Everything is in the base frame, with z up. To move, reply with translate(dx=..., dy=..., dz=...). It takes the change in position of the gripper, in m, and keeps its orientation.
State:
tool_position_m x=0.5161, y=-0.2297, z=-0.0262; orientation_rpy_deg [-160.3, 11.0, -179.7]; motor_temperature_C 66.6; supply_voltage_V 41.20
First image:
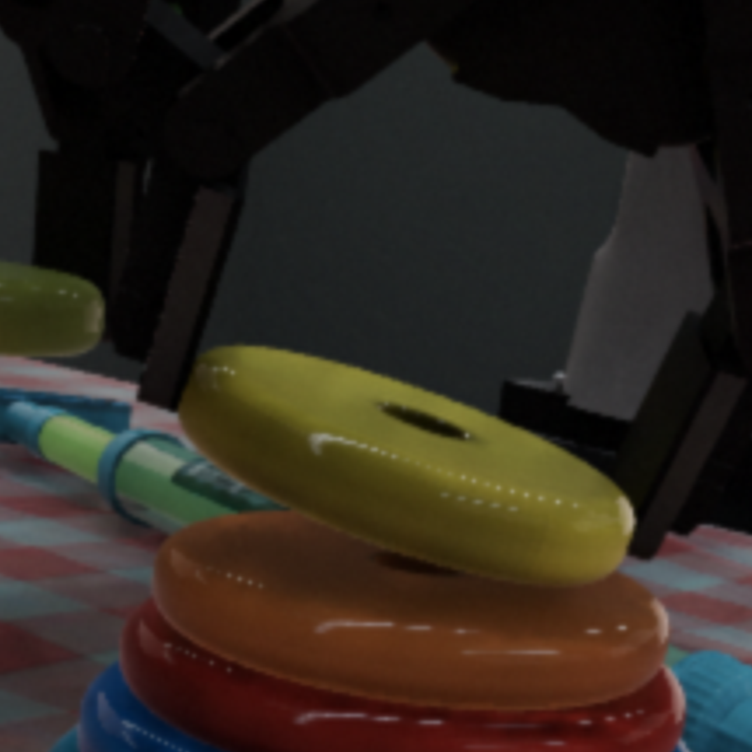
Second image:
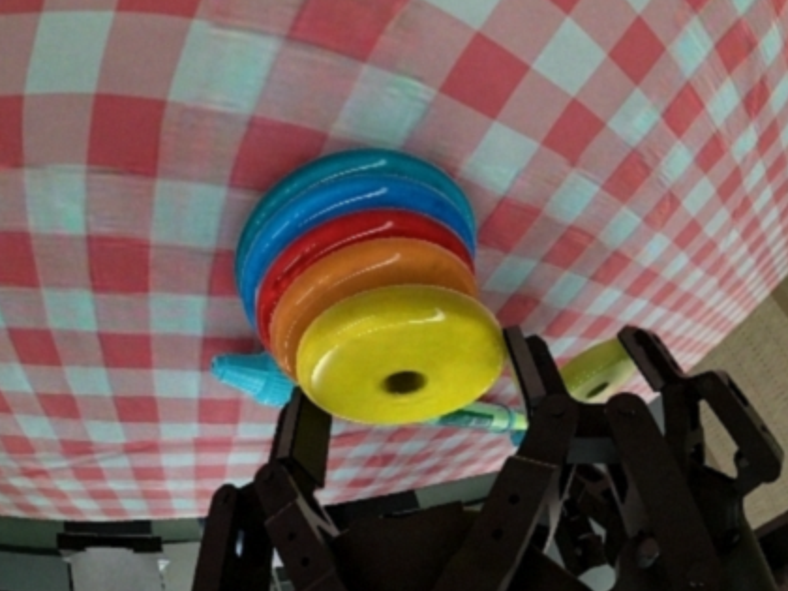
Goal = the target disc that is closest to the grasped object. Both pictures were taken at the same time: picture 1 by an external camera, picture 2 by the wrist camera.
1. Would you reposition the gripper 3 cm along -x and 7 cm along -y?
translate(dx=-0.0300, dy=-0.0700, dz=0.0000)
